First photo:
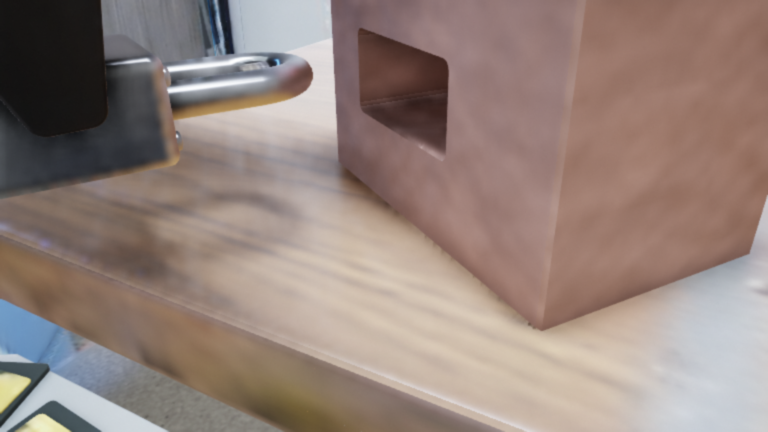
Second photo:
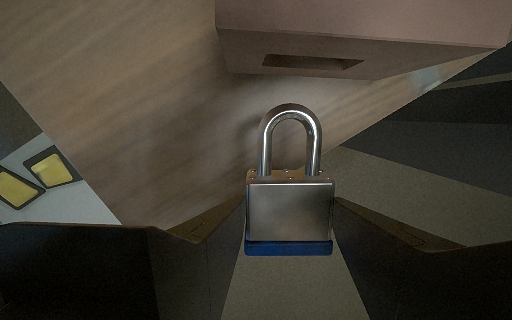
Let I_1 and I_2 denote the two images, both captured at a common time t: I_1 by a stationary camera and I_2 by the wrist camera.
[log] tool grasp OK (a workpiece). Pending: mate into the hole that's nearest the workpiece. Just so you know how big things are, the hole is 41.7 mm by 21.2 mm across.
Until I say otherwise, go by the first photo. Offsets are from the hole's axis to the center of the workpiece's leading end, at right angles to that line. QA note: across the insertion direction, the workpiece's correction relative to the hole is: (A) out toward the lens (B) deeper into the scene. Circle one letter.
A
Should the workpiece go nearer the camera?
Yes
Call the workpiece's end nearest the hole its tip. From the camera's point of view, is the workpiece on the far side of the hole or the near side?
The far side
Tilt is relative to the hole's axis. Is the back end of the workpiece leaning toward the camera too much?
Yes
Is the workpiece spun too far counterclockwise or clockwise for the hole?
Counterclockwise
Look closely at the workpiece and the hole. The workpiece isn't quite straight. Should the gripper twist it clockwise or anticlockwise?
clockwise
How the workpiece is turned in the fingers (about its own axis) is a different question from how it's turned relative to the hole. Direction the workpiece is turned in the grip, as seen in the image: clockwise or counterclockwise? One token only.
clockwise
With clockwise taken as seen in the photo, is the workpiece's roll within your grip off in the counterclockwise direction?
No
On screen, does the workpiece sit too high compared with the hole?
Yes
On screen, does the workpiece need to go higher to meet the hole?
No
